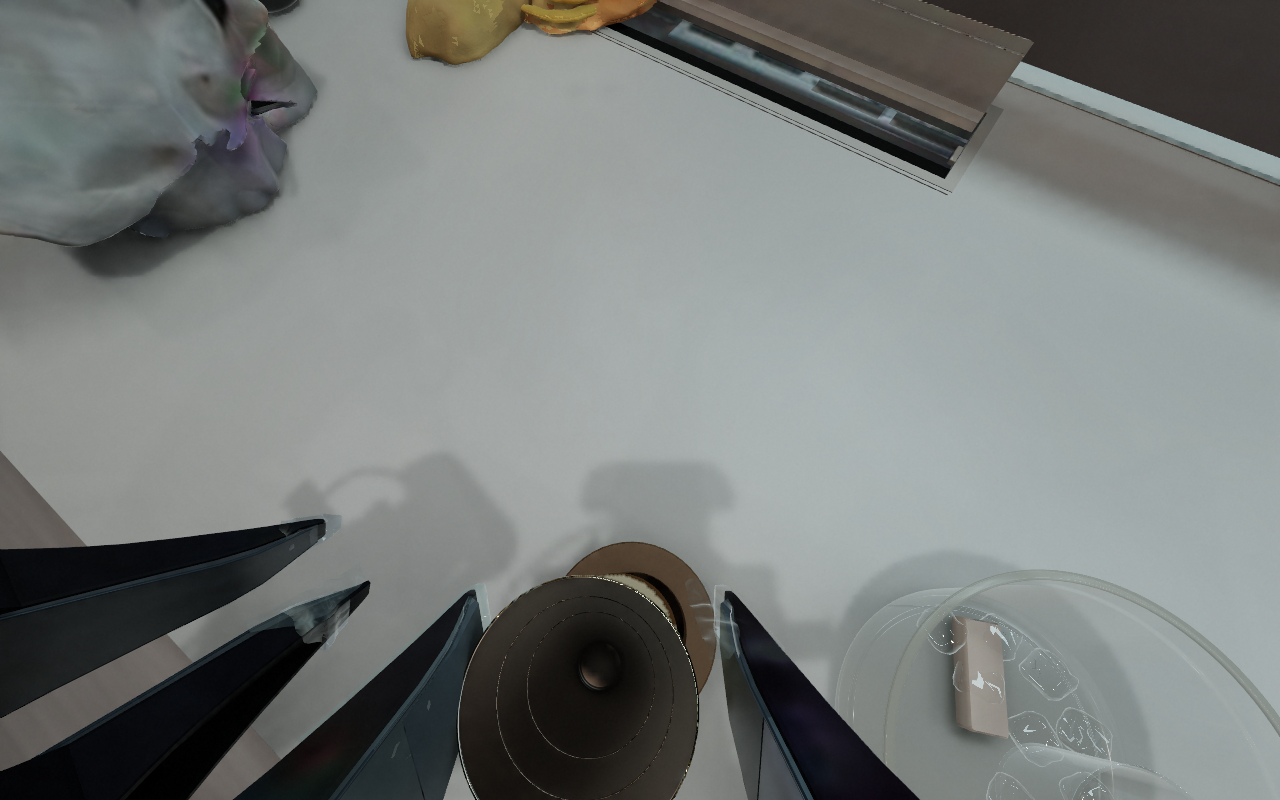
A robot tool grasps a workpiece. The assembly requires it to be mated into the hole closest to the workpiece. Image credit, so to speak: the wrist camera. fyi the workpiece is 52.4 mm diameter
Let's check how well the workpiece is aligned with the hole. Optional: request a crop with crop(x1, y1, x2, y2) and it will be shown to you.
crop(490, 510, 720, 740)
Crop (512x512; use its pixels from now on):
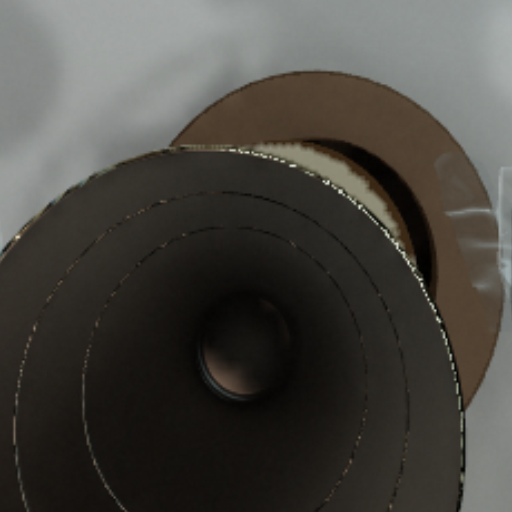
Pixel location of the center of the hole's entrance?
(313, 268)
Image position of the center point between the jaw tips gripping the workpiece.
(214, 230)
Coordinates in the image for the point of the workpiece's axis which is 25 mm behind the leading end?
(272, 300)
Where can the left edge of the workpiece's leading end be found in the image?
(143, 286)
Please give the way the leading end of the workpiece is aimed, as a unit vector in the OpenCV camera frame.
[0.01, 0.37, 0.93]
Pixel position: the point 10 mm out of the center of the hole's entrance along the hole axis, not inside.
(311, 272)
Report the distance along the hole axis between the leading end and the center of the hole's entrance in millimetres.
Hard to tell when looking along the axis: about 14 to 41 mm. A look from the side would help.
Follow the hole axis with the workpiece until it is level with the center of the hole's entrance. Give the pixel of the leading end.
(289, 273)
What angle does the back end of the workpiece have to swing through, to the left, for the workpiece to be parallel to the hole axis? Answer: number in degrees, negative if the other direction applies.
1
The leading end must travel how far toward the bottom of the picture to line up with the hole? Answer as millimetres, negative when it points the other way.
-1.0
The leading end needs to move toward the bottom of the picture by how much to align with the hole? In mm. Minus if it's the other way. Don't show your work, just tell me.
-1.0
